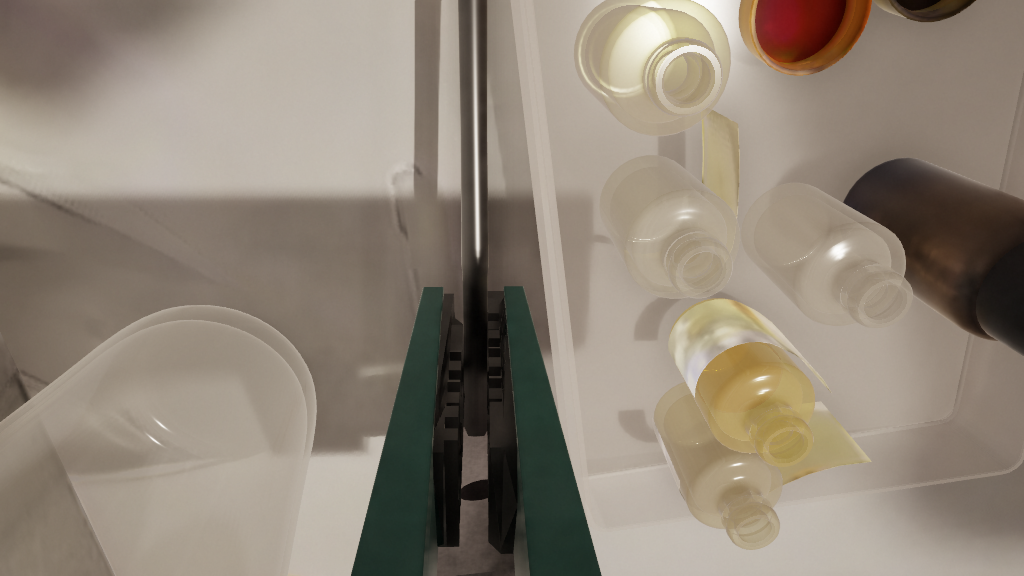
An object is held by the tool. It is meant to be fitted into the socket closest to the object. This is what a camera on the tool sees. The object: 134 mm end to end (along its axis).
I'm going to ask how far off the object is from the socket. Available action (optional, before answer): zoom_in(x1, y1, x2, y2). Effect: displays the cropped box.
zoom_in(340, 300, 610, 570)
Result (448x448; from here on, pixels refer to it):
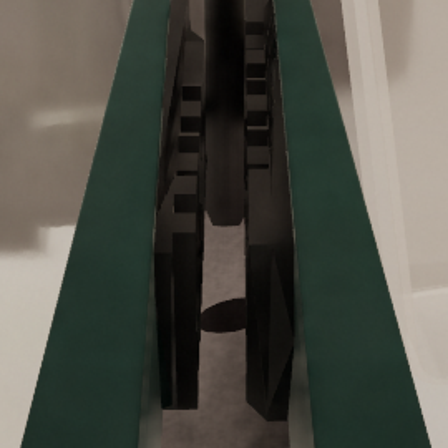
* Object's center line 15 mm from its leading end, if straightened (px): (209, 134)
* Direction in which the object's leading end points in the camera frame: [-0.01, 0.96, 0.29]
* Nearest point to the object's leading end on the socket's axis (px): (224, 262)
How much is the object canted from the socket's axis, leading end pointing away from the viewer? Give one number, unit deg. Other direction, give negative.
-8
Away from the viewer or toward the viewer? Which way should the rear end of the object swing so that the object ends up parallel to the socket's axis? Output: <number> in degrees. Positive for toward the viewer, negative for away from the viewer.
8
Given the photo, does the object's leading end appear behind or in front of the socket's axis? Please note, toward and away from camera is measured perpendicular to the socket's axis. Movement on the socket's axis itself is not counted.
Behind
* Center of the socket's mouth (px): (234, 314)
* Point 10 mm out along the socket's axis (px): (223, 256)
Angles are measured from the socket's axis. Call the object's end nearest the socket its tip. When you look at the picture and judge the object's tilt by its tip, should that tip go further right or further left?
The tip should go further right.
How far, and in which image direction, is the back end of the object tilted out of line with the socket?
9° to the right
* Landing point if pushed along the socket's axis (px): (236, 275)
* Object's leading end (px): (226, 225)
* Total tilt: 12 degrees
